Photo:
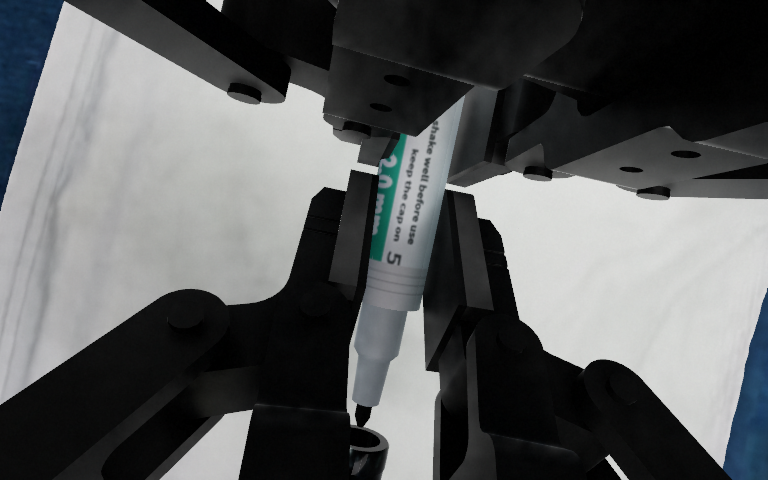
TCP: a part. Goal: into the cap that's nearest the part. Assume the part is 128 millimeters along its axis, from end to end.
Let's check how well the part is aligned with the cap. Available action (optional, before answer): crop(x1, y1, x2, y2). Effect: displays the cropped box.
crop(280, 320, 440, 480)
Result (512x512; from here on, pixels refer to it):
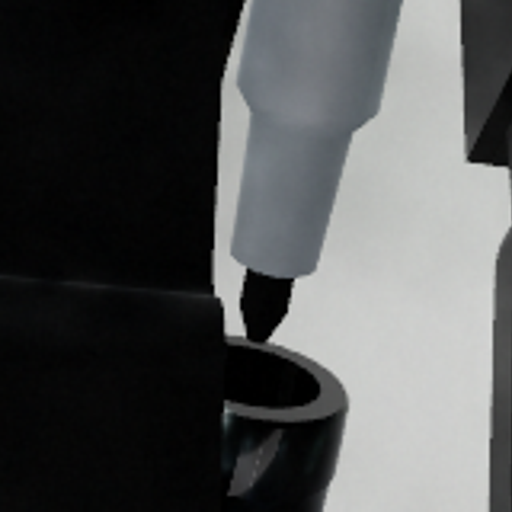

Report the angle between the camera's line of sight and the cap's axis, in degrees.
69°

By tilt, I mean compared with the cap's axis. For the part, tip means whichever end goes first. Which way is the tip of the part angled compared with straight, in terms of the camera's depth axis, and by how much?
Away from the camera, 6°

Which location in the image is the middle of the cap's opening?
[247, 374]

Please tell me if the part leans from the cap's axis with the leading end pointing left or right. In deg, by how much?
0°

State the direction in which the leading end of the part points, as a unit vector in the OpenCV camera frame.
[-0.20, 0.98, 0.07]

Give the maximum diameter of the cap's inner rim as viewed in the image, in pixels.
149 px

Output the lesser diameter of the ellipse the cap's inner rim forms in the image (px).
57 px

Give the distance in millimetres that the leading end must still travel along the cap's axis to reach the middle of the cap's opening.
3.3 mm

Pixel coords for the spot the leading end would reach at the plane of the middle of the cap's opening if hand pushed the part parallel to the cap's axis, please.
[247, 383]

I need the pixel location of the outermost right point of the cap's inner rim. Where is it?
[321, 391]

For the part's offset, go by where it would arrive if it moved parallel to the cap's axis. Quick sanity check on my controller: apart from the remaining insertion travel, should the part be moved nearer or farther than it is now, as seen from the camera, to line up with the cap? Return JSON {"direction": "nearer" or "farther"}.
{"direction": "farther"}

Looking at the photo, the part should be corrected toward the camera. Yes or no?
No

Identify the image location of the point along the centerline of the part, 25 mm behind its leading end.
[321, 25]

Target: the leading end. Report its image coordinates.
[256, 340]
